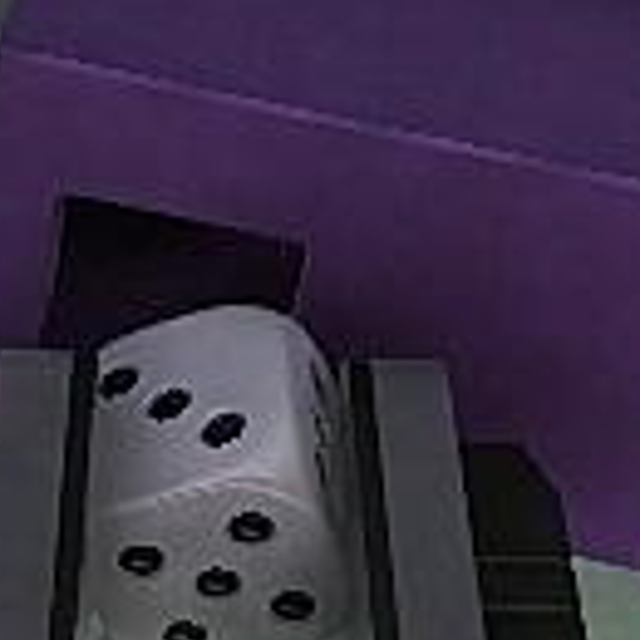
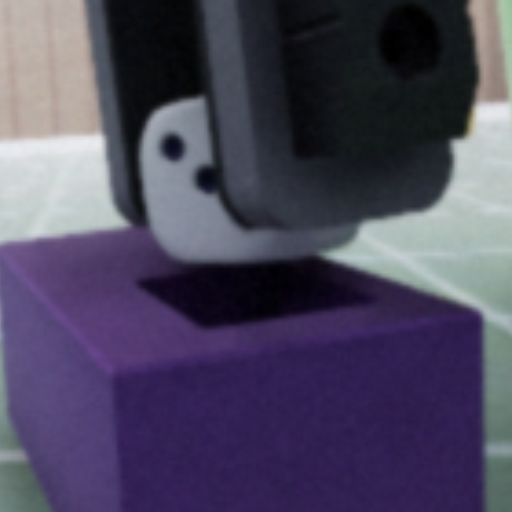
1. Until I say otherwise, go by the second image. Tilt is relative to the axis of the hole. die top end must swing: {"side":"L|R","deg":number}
{"side":"R","deg":4.4}
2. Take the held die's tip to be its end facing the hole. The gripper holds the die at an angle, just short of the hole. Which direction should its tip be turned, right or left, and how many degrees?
Left, 4.4 degrees
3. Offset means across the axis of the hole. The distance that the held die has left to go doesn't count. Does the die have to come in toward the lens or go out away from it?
in
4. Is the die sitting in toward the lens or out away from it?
out
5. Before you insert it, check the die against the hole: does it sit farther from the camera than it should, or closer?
Farther
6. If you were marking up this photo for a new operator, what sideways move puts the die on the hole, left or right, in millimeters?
Left, 1.7 mm
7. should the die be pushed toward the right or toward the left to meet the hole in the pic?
toward the left
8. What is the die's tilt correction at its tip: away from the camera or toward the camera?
The tip needs 7.1° away from the camera.
